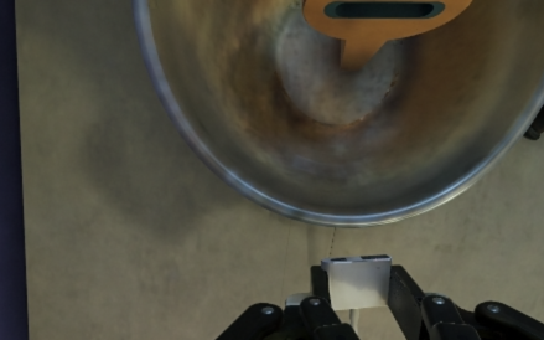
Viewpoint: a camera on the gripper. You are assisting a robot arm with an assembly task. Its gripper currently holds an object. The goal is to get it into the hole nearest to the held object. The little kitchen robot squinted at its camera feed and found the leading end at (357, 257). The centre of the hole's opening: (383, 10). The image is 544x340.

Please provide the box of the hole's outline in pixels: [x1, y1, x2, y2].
[334, 2, 433, 17]
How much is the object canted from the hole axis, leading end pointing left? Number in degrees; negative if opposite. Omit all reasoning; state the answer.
0.4
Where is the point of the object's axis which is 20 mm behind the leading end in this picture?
(355, 294)
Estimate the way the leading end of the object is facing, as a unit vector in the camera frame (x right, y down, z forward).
[-0.01, -0.97, -0.24]
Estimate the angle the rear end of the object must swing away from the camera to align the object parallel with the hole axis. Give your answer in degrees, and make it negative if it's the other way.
0.4
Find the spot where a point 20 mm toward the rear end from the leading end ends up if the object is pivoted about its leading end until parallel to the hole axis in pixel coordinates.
(355, 293)
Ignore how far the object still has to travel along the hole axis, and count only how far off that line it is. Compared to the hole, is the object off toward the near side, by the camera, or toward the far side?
Toward the far side, 5 mm.
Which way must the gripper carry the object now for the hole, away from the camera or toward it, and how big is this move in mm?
Toward the camera, 5 mm.
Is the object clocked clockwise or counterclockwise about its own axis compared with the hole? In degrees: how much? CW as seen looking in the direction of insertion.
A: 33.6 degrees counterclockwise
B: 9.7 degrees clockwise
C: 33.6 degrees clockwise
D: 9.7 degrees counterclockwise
B
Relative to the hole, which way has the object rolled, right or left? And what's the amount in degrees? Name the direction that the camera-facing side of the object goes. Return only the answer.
9.7 degrees right
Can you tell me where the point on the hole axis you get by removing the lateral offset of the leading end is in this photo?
(370, 260)
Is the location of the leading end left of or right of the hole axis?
left
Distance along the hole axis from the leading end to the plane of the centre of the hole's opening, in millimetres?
107 mm
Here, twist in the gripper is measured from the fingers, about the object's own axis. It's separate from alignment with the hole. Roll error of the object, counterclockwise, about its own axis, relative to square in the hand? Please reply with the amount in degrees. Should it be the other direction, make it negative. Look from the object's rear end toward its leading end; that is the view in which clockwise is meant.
-9.4
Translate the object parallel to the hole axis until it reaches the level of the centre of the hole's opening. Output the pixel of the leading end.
(367, 17)
